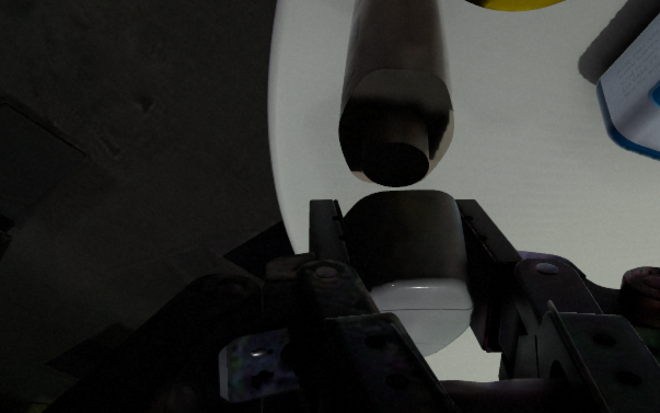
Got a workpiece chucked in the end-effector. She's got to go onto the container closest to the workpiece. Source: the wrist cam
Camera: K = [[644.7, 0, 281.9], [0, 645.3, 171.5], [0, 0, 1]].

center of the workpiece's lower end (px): x=395, y=239
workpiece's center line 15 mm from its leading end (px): x=403, y=295
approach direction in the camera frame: [0.12, -0.75, 0.65]
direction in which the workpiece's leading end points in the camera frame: [-0.03, -0.82, 0.57]

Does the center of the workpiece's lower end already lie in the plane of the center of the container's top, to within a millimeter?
no
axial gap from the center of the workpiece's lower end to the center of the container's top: 0.022 m
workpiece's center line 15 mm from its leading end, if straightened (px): x=394, y=291
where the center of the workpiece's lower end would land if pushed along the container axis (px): x=396, y=172

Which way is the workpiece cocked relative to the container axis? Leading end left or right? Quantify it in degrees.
8° left

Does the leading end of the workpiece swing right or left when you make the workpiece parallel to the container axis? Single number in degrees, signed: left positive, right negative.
-8

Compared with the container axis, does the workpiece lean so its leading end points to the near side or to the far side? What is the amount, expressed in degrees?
7° to the near side

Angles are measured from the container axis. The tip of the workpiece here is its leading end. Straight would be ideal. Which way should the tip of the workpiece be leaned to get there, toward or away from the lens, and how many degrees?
Away from the lens, 7°

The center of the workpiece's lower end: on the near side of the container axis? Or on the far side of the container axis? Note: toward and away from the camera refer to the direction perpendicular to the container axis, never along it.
far side
